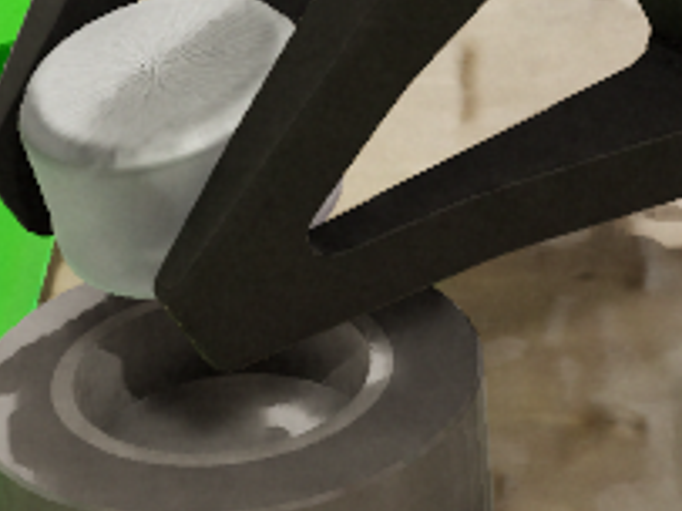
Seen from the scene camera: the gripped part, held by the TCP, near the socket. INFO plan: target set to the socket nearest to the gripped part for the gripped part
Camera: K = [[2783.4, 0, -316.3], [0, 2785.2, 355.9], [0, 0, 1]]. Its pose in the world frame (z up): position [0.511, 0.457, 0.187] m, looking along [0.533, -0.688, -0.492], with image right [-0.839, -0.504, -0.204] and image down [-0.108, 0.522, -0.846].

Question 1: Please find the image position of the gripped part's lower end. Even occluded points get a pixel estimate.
[199, 203]

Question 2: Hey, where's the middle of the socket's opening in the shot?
[219, 370]

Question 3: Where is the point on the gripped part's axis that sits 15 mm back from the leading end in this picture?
[161, 92]

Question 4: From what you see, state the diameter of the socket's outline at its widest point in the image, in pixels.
300 px

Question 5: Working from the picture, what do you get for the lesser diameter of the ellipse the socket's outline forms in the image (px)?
155 px

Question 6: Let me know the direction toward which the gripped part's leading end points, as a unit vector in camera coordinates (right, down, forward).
[0.37, 0.74, 0.55]

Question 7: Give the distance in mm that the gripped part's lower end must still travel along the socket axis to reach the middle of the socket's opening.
18.5 mm

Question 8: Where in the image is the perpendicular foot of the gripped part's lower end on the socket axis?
[200, 224]

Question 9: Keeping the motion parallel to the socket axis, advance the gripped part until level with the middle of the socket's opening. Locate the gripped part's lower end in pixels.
[218, 348]

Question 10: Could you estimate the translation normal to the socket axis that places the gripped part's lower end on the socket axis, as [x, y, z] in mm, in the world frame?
[-1.9, 4.4, 0.0]

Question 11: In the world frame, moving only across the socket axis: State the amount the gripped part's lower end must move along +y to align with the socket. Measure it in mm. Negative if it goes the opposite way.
4.4

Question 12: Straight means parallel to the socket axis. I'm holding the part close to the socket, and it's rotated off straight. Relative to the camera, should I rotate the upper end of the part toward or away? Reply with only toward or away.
away

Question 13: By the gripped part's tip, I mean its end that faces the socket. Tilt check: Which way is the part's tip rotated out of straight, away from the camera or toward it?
The tip is rotated 7° away from the camera.

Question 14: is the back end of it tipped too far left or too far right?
left

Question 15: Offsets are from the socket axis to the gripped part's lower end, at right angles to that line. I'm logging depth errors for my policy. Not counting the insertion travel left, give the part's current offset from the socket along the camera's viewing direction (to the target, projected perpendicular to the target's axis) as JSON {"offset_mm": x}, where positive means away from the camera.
{"offset_mm": 4.8}

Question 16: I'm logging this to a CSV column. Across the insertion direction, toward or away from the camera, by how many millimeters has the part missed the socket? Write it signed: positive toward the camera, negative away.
-4.8
